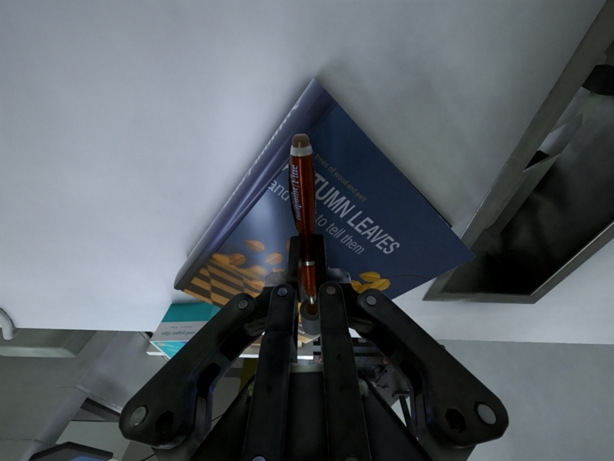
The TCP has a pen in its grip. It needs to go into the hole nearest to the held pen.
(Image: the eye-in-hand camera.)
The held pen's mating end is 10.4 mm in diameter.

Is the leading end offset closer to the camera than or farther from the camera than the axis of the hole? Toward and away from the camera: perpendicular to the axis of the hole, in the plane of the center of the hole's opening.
Farther
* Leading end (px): (311,302)
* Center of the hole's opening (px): (312,308)
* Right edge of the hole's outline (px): (319,308)
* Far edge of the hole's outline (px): (311,302)
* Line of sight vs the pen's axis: 33°
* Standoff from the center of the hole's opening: 0.29 cm
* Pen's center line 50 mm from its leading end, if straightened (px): (308,262)
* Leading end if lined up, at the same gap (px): (312,306)
